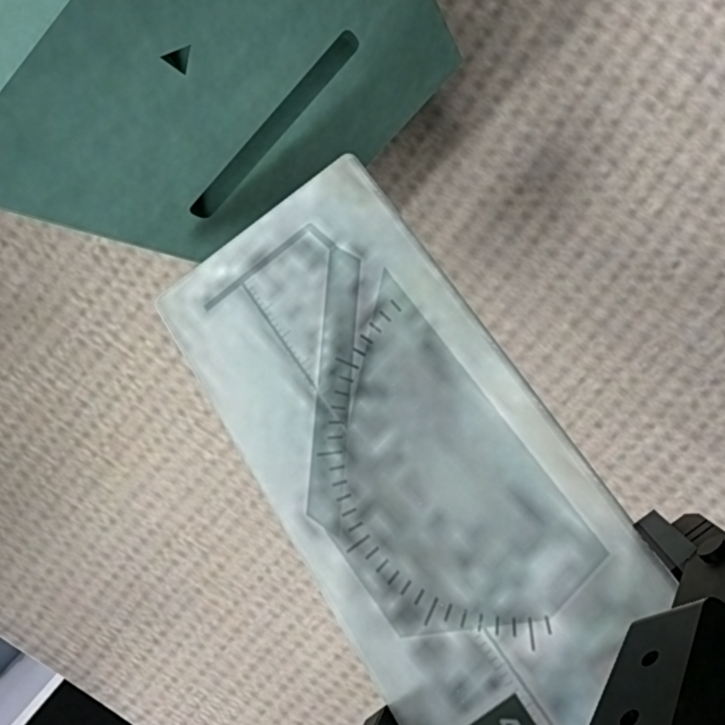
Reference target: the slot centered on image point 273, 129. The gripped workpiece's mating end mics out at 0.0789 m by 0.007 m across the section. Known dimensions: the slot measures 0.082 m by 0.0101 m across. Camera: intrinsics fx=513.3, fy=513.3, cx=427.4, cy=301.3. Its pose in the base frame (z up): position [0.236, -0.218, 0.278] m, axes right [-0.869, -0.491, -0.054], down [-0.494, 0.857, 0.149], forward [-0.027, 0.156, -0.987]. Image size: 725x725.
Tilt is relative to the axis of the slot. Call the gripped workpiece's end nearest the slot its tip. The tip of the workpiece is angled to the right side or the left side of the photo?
It is angled to the right side.
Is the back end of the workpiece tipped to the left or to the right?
left
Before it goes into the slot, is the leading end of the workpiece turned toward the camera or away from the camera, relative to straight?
toward
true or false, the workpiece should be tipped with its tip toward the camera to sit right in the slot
false
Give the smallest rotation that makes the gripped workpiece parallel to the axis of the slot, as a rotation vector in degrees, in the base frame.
[3, 2, 6]
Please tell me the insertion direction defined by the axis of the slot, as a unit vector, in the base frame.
[0.89, -0.24, -0.38]
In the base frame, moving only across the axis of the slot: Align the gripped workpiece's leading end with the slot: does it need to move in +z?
no
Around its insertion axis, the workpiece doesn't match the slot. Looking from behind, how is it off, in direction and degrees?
Clockwise by 8°
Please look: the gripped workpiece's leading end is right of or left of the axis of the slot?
left
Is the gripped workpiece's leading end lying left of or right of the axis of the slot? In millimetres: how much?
left, 26 mm
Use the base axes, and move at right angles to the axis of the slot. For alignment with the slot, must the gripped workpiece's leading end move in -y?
yes
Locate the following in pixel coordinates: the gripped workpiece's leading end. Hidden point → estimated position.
(253, 227)
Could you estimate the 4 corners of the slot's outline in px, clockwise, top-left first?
(347, 25), (361, 44), (207, 220), (186, 212)
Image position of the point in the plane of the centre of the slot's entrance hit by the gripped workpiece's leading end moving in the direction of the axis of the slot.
(209, 174)
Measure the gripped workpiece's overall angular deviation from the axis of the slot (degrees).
7°
